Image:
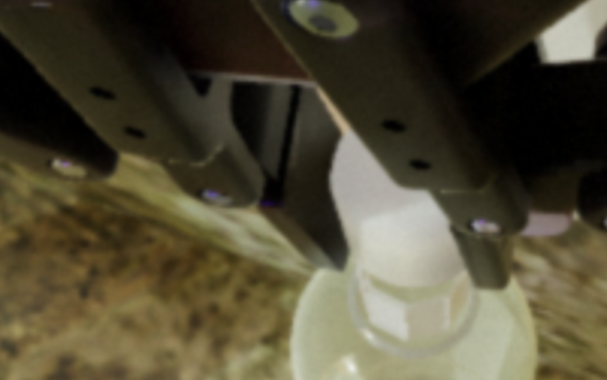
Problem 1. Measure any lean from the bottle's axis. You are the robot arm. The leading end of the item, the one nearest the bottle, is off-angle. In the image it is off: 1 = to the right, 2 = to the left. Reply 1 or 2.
1
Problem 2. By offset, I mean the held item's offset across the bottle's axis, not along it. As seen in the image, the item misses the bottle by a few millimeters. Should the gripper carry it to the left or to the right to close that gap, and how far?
To the left, 1 mm
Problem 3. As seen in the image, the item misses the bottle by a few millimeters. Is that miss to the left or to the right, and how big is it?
To the right, 1 mm
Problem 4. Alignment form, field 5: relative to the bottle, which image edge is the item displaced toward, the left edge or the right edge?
Right edge
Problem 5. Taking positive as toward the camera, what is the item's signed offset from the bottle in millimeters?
-6 mm
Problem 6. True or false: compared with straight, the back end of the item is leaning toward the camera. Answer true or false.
false
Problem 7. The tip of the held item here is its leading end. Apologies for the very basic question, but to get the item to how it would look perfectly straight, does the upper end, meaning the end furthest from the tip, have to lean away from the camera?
No
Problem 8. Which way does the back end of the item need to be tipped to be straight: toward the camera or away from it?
The back end needs to be tipped toward the camera.
